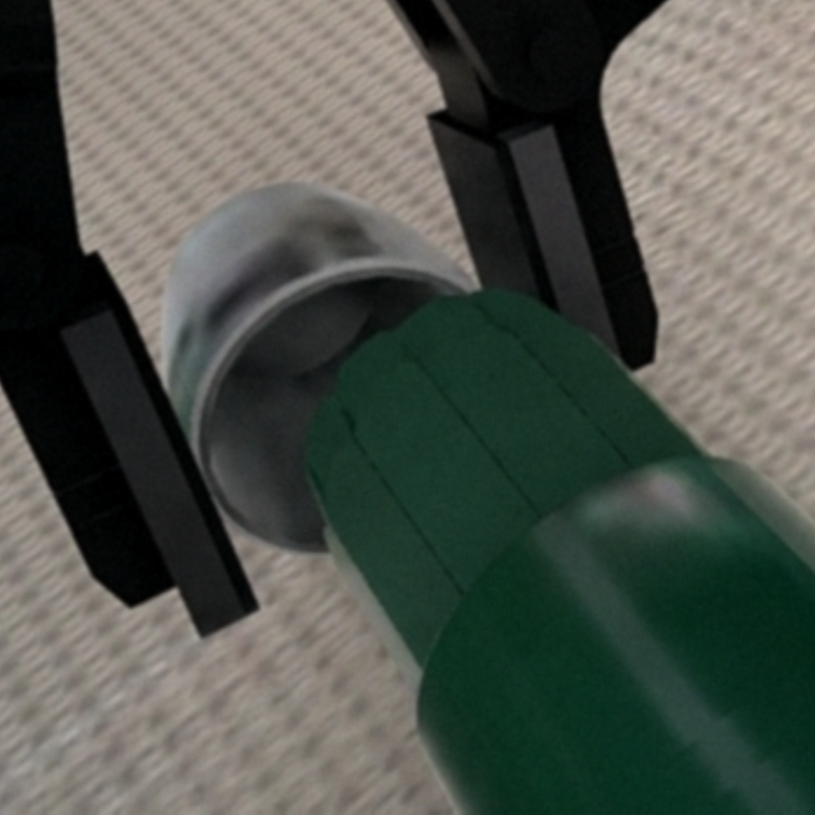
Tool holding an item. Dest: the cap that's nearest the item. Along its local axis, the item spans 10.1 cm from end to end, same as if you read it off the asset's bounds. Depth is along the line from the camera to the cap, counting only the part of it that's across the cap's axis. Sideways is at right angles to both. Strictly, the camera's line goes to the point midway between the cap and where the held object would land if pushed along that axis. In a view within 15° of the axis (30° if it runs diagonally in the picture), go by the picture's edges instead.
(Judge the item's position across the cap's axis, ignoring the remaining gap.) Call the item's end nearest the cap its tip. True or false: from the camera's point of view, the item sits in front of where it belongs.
True
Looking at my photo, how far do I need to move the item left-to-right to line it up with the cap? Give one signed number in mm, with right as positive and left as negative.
-7 mm
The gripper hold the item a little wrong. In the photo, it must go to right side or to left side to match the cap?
Left side
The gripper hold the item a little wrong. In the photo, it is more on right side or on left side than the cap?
Right side
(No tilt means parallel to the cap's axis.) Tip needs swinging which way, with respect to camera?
Away from the camera.
